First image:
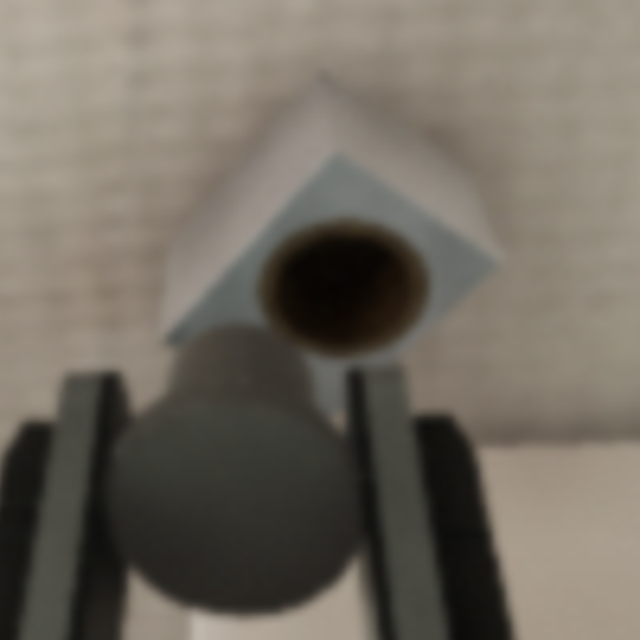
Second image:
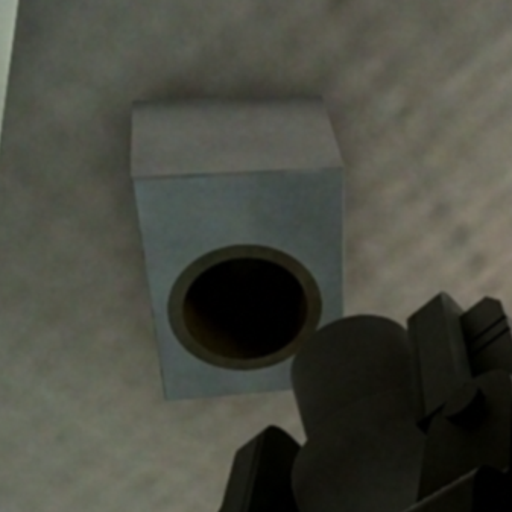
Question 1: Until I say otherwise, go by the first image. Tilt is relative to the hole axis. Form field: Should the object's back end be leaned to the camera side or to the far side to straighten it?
The back end should be leaned 9° to the far side.
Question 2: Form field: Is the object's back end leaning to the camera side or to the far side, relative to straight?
The back end leans 9° to the camera side.
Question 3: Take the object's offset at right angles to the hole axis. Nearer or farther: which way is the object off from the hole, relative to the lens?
Nearer
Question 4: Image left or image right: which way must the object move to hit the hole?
Image right
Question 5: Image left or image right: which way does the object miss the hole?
Image left
